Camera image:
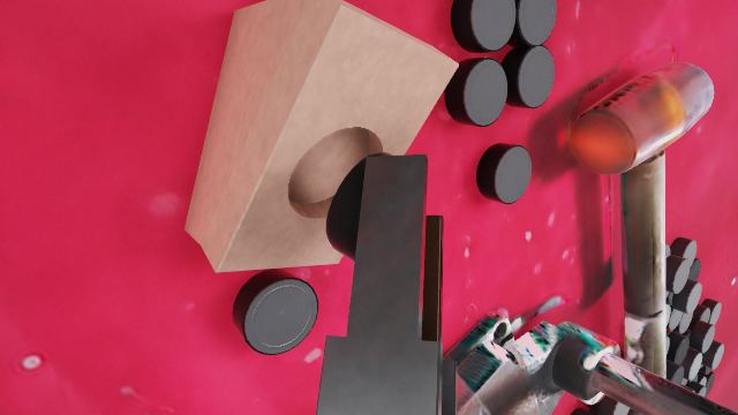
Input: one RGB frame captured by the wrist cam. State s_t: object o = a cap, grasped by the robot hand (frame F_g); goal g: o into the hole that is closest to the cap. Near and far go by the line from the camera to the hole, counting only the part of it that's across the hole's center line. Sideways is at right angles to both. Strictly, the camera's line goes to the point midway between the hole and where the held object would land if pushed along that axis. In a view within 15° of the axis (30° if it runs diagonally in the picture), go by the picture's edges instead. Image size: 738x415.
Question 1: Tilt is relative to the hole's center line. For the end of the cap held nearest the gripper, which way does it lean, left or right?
right
